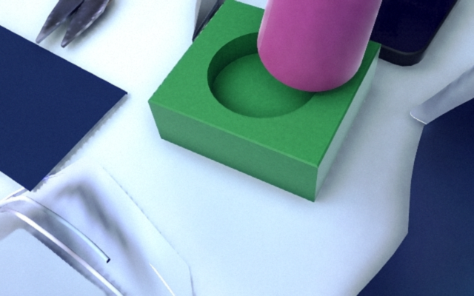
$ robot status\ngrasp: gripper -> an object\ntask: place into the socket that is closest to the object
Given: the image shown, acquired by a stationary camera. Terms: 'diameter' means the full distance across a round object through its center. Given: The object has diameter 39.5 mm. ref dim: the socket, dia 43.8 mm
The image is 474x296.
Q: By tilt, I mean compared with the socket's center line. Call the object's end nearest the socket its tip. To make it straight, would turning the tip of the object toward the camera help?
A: Yes
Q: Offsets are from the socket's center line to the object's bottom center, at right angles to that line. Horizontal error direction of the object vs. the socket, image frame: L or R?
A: R
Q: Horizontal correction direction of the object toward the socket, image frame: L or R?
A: L
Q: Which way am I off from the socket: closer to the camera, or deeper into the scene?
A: Deeper into the scene.
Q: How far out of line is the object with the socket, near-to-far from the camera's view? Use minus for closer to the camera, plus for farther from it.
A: +5 mm
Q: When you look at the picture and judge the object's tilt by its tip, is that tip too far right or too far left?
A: The tip is too far left.
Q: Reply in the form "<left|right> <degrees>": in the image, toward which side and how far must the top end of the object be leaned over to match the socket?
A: left 7
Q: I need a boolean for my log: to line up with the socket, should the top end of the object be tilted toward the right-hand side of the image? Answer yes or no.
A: no
